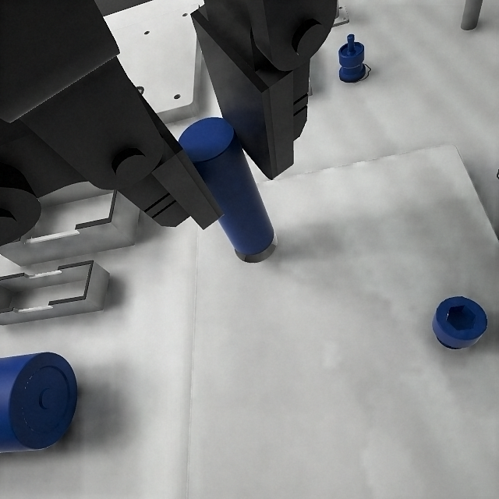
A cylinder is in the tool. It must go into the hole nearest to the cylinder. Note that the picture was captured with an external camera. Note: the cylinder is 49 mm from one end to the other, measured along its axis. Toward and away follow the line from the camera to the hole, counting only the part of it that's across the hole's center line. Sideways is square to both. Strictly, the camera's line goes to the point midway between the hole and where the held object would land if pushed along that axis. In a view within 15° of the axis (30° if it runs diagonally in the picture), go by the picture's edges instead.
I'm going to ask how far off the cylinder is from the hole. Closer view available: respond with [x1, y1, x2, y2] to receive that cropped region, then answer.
[150, 130, 330, 310]
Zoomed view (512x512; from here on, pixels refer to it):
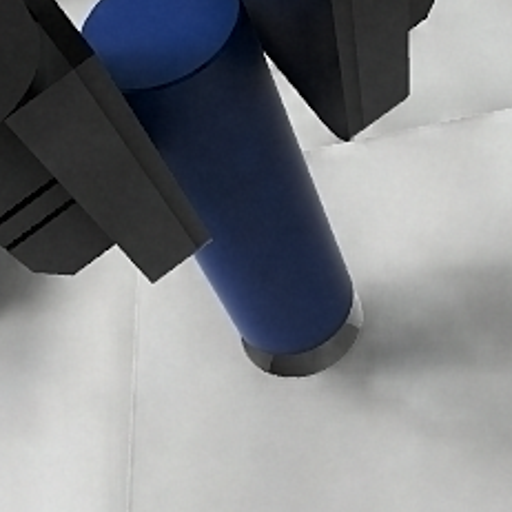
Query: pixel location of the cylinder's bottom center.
[293, 302]
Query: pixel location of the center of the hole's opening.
[300, 322]
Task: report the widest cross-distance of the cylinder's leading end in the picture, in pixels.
124
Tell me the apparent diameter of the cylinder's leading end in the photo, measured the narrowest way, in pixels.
101
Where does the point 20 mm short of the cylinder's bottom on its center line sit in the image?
[249, 211]
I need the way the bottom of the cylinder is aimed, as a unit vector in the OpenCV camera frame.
[0.26, 0.49, 0.83]
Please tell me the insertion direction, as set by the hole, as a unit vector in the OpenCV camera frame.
[0.26, 0.50, 0.83]
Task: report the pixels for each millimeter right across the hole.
7.3
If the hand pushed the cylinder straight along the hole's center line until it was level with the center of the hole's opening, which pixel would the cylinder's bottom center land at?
[311, 339]
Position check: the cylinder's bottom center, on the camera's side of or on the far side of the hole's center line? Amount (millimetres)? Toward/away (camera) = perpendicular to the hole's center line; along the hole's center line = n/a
3.2 mm to the camera's side
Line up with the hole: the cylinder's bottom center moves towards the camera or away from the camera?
away
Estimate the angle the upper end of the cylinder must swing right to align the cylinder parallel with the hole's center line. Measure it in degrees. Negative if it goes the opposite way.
0
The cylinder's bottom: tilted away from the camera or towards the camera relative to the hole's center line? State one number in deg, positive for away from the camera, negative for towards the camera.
1
